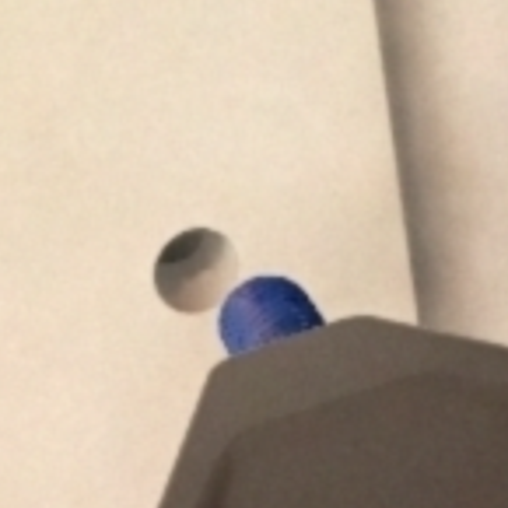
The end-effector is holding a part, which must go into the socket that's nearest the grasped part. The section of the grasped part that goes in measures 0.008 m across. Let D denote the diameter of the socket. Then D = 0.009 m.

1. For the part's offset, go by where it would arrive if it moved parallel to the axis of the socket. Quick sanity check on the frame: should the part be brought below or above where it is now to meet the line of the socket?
Below
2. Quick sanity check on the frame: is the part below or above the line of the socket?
Above
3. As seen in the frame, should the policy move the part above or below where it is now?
Below
